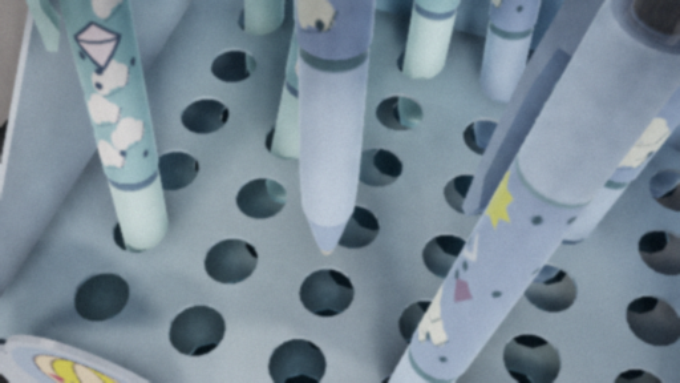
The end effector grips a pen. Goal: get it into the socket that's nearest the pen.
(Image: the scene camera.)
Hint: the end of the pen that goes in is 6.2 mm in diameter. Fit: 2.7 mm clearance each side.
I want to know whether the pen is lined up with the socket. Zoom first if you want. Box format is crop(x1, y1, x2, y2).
crop(230, 120, 460, 350)
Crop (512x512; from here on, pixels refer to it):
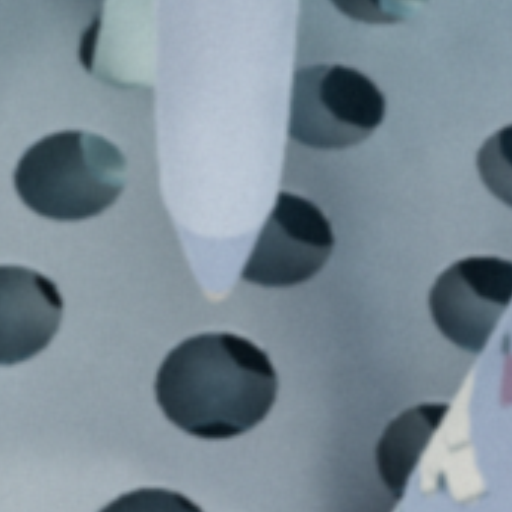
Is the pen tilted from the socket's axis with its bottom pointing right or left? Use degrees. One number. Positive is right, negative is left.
-3.0
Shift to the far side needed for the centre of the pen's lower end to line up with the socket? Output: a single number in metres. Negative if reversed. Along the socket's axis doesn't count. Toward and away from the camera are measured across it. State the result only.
+0.0001
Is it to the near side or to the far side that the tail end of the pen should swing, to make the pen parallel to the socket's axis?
Near side
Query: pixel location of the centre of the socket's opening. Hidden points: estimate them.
[215, 382]
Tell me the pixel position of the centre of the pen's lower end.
[216, 290]
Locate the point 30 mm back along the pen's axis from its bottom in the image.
[225, 53]
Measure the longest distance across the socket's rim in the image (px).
123 px
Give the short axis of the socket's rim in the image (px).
111 px
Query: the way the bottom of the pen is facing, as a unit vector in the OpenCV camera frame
[-0.03, 0.64, 0.77]
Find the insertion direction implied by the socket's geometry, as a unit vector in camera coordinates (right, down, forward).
[0.01, 0.55, 0.84]
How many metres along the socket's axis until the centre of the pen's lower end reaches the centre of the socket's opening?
0.0179 m
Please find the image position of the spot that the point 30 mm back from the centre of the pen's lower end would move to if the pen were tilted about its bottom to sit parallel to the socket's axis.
[205, 89]
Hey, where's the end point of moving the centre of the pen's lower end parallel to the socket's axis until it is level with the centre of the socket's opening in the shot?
[220, 382]
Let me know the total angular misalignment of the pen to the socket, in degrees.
7.1 degrees
